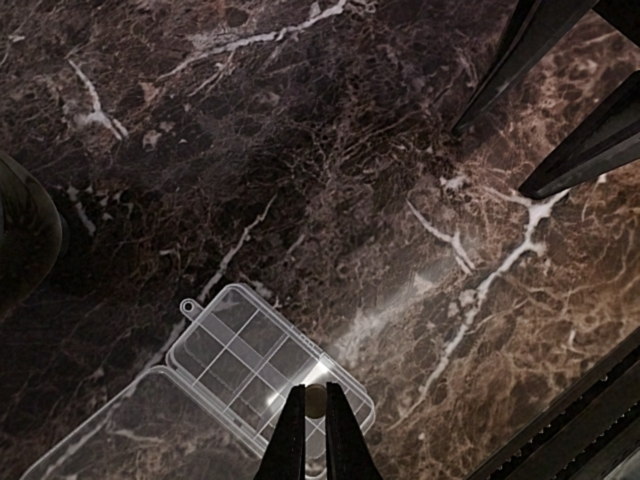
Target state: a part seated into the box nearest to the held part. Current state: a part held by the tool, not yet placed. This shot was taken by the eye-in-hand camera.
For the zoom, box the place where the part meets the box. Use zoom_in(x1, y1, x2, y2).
zoom_in(230, 250, 400, 420)
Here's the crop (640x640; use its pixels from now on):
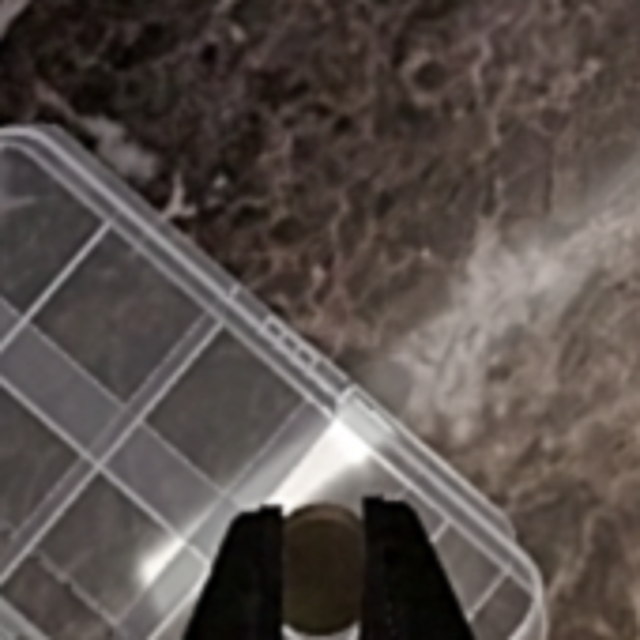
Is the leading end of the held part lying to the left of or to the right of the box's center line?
right
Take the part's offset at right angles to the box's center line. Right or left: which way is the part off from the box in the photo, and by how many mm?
Right, 15.0 mm
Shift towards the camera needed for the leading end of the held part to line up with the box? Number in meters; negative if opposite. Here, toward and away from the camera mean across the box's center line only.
-0.0156
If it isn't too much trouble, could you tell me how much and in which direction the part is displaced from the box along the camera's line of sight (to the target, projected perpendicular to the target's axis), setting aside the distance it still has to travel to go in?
15.6 mm toward the camera
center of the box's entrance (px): x=217, y=443
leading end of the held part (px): x=320, y=550
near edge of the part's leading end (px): x=326, y=494
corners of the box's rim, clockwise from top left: x=222, y=324, x=332, y=420, x=212, y=563, x=101, y=465
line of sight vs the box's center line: 28°
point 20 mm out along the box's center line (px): x=201, y=519
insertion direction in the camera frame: [-0.03, 0.04, 1.00]
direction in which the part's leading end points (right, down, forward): [-0.03, 0.04, 1.00]
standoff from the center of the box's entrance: 0.0484 m
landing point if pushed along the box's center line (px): x=318, y=356
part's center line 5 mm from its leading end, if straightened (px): x=320, y=582
